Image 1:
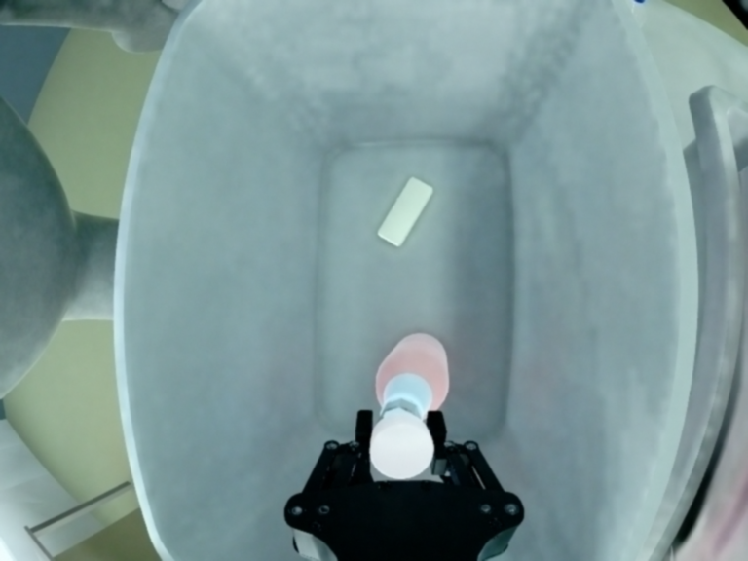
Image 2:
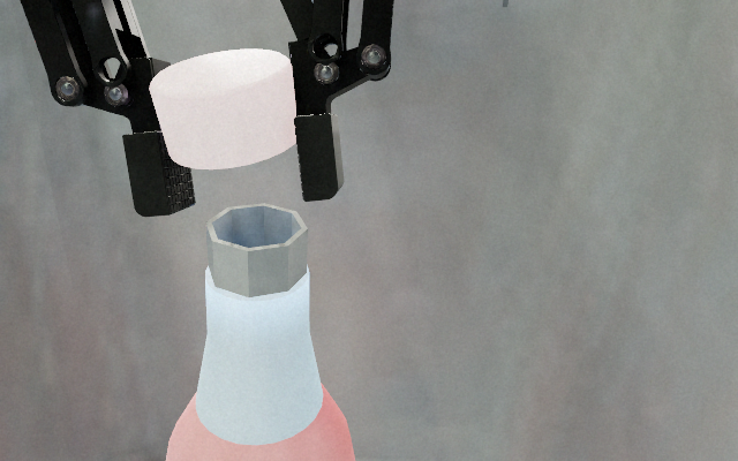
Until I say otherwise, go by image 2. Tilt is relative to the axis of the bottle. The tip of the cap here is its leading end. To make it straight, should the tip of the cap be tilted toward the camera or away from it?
The tip should be tilted 2° toward the camera.
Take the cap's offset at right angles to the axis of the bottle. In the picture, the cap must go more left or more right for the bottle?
More right
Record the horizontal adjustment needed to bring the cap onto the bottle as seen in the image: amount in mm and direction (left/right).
4.0 mm right
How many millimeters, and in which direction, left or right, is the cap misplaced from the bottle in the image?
4.0 mm, left
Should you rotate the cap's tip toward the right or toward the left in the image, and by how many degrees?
Toward the left, 10°
